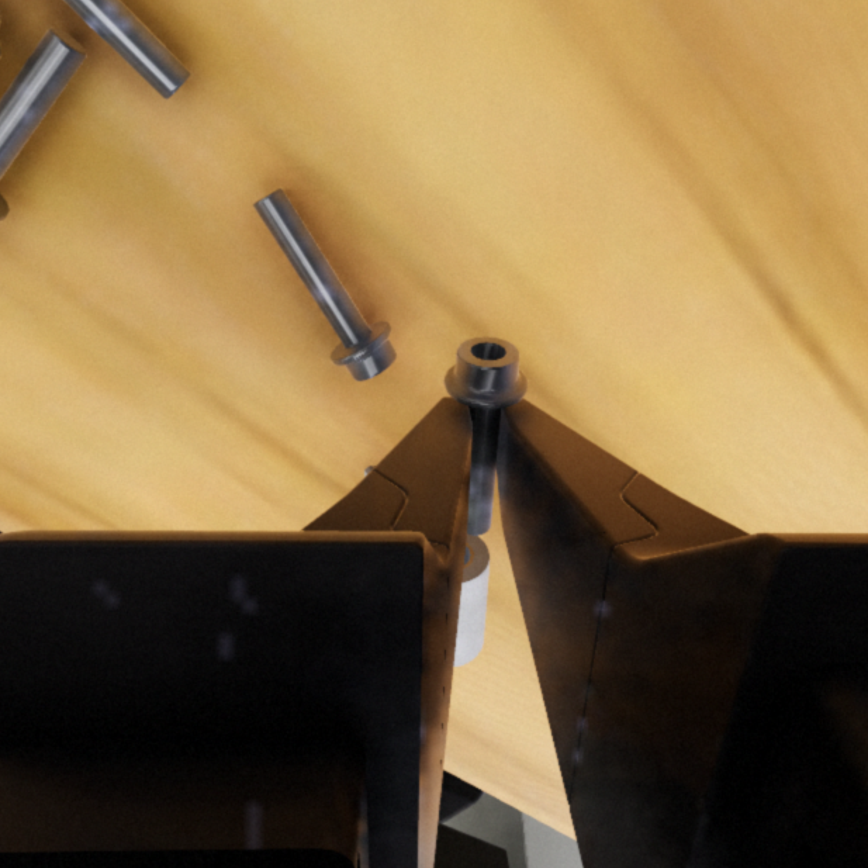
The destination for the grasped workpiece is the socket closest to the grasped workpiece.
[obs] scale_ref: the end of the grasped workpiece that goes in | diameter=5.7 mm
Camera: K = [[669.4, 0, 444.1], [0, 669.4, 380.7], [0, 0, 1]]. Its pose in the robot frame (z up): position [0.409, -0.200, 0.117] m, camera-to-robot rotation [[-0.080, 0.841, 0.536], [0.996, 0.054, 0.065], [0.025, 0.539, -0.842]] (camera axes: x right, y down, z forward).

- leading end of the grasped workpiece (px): (474, 525)
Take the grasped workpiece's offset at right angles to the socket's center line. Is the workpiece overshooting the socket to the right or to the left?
right
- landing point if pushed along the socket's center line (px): (472, 563)
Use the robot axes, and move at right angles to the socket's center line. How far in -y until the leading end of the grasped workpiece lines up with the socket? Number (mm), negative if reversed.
4
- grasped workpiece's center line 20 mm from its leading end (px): (481, 437)
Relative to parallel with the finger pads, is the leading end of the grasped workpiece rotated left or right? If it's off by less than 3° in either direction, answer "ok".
ok
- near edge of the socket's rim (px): (451, 568)
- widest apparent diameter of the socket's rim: 36 px
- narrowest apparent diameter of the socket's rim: 27 px
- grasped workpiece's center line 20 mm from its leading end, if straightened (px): (480, 436)
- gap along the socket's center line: 10 mm
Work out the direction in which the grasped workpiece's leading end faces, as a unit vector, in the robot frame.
[1.00, 0.05, 0.00]
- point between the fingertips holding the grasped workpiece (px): (475, 427)
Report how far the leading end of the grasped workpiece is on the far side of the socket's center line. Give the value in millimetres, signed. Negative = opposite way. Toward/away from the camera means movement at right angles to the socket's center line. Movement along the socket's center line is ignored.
-2
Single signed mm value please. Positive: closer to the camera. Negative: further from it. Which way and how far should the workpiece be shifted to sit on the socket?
-2
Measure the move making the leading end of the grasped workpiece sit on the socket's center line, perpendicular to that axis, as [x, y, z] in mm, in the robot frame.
[0.2, -3.7, -2.4]
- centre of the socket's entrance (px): (452, 554)
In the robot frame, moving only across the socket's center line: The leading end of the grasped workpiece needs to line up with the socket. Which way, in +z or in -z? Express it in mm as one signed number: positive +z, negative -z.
-2
